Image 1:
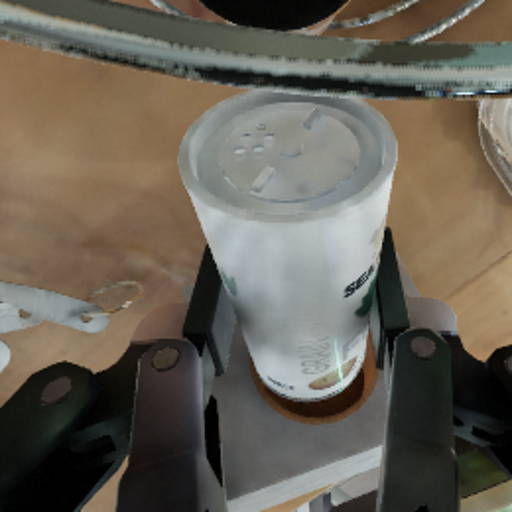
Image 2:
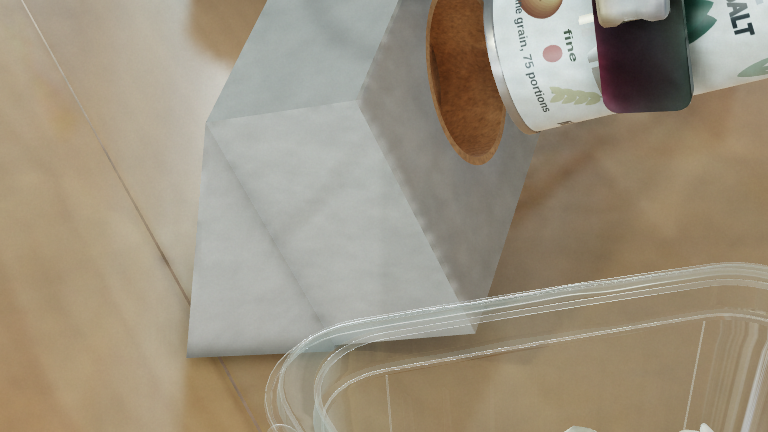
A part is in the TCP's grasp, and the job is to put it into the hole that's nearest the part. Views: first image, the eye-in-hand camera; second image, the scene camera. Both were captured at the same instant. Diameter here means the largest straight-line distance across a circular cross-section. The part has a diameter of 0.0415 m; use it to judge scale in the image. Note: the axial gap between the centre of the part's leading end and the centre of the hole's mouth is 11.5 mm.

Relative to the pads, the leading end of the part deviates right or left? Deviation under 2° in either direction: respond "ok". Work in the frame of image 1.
ok
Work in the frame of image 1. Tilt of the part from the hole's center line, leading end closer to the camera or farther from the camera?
Farther
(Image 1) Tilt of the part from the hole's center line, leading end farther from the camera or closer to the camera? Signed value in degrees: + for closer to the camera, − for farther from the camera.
-4
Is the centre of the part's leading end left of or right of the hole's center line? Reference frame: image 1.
Left
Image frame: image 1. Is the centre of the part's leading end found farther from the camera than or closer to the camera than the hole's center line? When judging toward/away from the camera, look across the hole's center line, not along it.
Closer
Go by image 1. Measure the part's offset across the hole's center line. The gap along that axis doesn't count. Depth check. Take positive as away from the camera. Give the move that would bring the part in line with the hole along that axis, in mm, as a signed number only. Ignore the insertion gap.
+1
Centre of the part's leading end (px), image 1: (309, 341)
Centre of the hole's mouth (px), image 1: (315, 354)
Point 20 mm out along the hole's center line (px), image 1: (321, 329)
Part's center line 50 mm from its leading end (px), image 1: (301, 262)
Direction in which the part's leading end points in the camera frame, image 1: [-0.01, 0.66, 0.75]
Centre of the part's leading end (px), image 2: (511, 57)
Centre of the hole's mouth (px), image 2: (467, 71)
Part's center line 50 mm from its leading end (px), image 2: (696, 12)
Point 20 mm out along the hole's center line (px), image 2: (537, 60)
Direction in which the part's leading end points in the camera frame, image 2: [-0.91, 0.20, 0.35]
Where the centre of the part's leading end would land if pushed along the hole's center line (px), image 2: (471, 64)
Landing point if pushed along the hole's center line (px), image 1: (306, 355)
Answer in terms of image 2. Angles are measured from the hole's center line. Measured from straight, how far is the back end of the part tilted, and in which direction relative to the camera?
7°, away from the camera
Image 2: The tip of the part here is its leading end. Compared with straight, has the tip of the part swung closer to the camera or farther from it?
closer
